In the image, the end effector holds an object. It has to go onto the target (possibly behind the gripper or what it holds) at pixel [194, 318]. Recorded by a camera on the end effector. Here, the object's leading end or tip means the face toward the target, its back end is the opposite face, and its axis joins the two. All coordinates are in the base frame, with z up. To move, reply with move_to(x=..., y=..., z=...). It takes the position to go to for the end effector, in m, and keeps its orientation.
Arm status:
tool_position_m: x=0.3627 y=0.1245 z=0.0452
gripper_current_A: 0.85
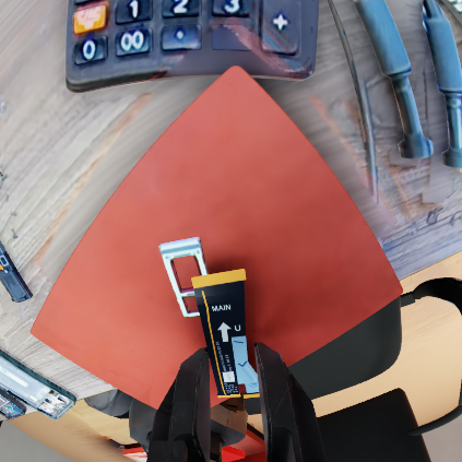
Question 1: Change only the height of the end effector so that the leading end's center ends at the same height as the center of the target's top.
move_to(x=0.3627, y=0.1245, z=0.0383)
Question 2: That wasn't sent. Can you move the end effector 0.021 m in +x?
move_to(x=0.3837, y=0.1245, z=0.0452)
